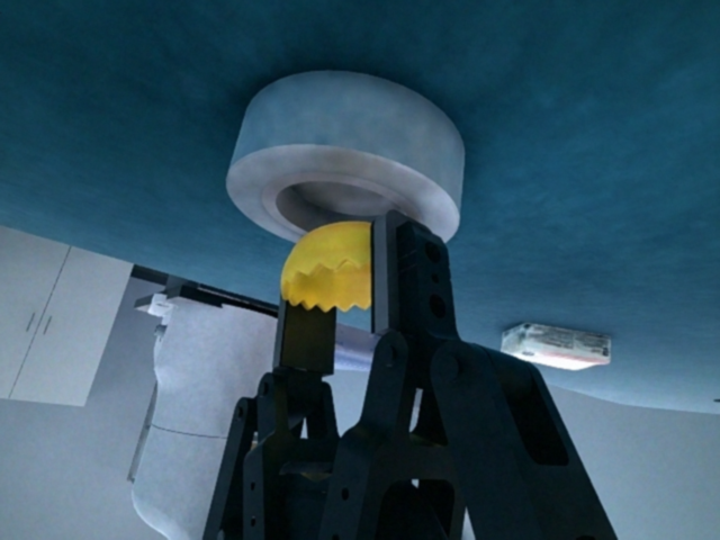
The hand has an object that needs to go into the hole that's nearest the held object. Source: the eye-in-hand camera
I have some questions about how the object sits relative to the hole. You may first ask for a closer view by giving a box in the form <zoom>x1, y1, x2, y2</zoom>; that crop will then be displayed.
<zoom>250, 80, 550, 380</zoom>
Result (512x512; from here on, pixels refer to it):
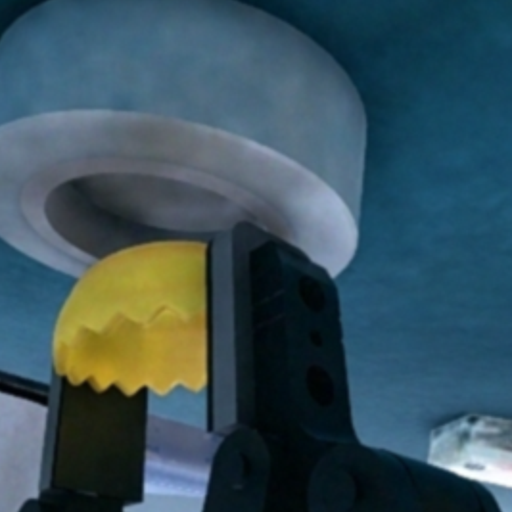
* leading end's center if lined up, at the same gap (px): (153, 258)
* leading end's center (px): (165, 271)
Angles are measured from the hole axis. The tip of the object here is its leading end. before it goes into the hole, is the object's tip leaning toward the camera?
no
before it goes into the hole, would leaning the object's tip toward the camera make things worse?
no
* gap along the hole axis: 6 mm
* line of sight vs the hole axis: 65 degrees
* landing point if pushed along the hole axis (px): (169, 247)
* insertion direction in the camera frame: [0.15, -0.94, 0.31]
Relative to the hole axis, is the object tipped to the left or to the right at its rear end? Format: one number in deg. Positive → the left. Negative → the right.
-14
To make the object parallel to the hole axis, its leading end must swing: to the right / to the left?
right
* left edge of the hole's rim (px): (44, 212)
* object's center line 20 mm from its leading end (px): (173, 360)
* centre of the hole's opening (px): (157, 233)
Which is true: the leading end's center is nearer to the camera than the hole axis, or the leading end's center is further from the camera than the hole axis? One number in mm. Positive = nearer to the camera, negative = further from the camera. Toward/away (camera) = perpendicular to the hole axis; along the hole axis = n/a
-6
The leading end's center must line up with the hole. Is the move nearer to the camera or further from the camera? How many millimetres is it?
nearer, 6 mm
